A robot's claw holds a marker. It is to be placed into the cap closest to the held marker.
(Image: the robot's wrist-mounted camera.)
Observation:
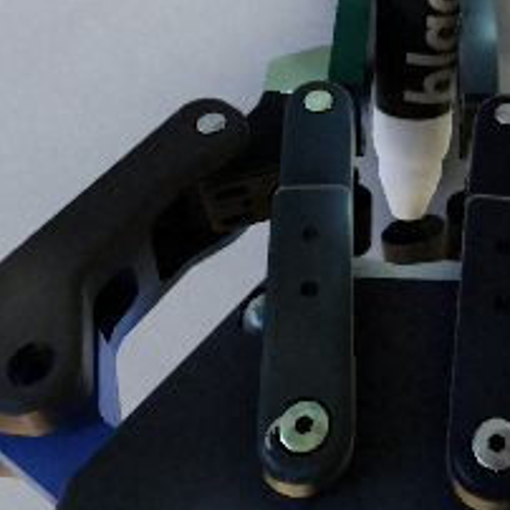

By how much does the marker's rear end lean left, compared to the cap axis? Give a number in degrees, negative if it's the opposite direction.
-13
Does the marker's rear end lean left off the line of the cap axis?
No
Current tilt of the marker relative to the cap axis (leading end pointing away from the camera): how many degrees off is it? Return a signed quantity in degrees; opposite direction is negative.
+8
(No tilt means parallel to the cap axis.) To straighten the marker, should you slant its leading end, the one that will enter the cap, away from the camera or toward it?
toward
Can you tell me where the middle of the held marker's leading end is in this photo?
[407, 210]
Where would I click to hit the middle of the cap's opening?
[412, 229]
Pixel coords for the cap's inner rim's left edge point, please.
[382, 237]
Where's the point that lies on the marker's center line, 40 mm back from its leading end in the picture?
[415, 55]
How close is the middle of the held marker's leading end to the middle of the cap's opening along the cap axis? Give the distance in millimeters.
5.0 mm
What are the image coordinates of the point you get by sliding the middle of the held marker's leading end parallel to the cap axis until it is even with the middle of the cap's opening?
[412, 229]
